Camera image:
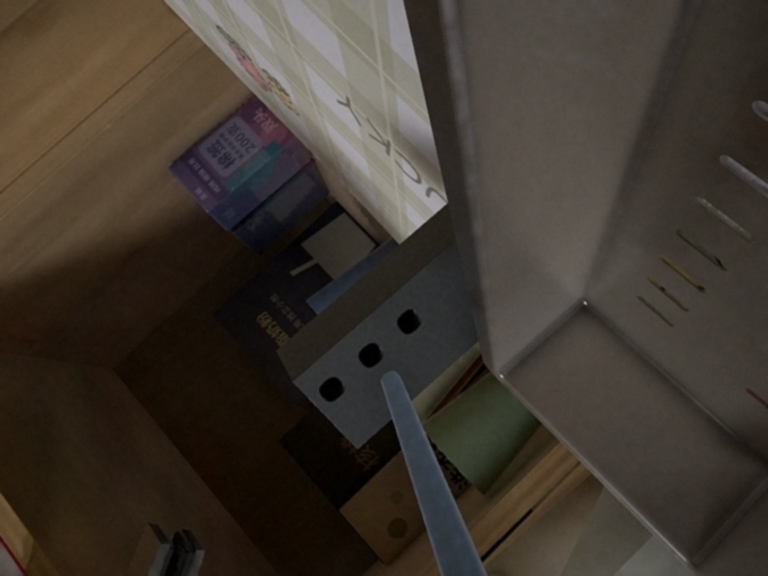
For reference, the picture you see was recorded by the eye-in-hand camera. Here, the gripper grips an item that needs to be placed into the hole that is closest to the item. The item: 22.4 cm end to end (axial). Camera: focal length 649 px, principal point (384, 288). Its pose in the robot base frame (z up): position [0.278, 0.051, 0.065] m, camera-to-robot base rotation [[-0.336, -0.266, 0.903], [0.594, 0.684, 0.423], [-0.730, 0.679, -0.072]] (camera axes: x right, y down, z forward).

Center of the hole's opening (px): (370, 355)
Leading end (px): (390, 379)
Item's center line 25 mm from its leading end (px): (407, 424)
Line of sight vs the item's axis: 25 degrees
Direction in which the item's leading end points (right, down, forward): [-0.14, -0.27, 0.95]
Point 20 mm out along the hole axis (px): (394, 382)
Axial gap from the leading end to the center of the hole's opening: 24.1 mm
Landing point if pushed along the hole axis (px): (362, 346)
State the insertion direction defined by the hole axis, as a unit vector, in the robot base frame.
[1.00, 0.00, 0.00]
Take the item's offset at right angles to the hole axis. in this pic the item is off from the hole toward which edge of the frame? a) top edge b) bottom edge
a
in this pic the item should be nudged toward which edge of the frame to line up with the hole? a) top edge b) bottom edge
b
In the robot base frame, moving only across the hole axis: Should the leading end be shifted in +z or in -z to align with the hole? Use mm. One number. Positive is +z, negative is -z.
-0.1
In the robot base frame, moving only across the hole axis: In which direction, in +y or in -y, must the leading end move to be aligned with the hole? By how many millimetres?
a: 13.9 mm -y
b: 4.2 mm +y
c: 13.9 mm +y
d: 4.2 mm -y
b
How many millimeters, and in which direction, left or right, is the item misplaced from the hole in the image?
2.7 mm, left
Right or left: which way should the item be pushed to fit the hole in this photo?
It should be pushed to the right.
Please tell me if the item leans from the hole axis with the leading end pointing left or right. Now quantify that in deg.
12 degrees right
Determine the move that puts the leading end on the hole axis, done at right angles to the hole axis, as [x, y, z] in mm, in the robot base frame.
[0.0, 4.2, -0.1]
